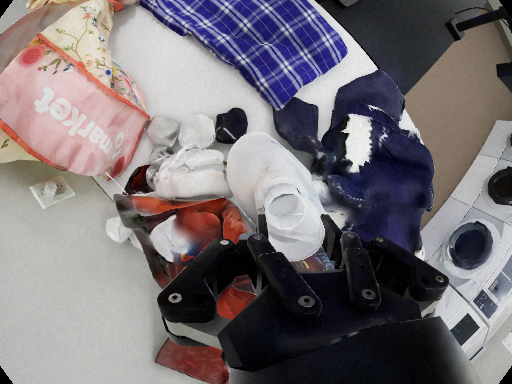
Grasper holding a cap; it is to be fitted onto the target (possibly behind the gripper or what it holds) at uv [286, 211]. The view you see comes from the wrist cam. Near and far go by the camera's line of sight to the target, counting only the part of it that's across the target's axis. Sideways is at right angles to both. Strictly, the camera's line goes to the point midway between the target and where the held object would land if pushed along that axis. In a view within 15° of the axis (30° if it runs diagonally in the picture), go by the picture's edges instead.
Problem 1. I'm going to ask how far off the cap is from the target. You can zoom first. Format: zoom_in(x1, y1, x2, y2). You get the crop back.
zoom_in(230, 170, 340, 280)
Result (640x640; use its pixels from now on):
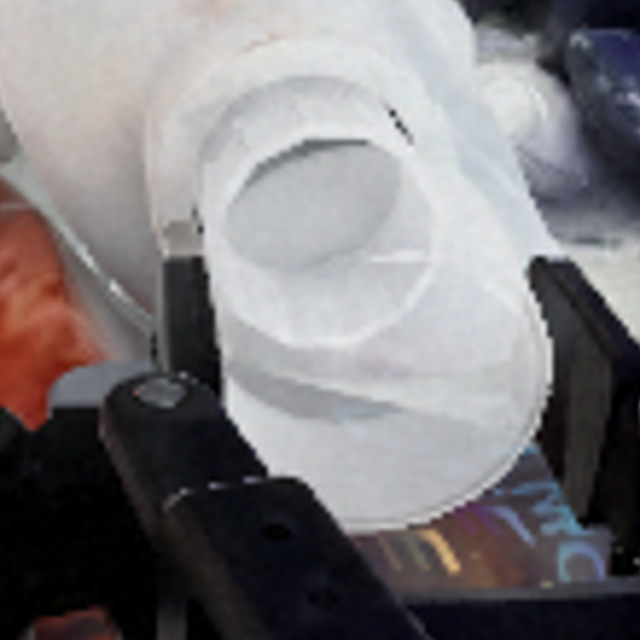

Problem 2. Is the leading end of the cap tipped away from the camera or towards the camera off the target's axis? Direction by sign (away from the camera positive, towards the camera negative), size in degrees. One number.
-6

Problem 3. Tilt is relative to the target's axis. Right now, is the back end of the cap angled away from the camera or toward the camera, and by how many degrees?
Away from the camera, 6 degrees

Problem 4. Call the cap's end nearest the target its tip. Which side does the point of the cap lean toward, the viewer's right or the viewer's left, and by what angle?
The viewer's right, 4°

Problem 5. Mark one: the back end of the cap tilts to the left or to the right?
left

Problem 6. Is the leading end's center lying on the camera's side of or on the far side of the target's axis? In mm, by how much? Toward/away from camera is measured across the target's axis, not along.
4 mm to the camera's side

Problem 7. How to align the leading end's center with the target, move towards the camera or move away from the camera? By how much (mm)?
4 mm away
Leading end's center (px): [355, 295]
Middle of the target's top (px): [329, 239]
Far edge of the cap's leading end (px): [407, 413]
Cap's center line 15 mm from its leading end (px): [372, 353]
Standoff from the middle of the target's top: 30 mm
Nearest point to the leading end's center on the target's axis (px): [363, 316]
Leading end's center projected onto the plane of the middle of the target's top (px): [322, 221]
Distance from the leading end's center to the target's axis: 4 mm
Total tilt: 7 deg
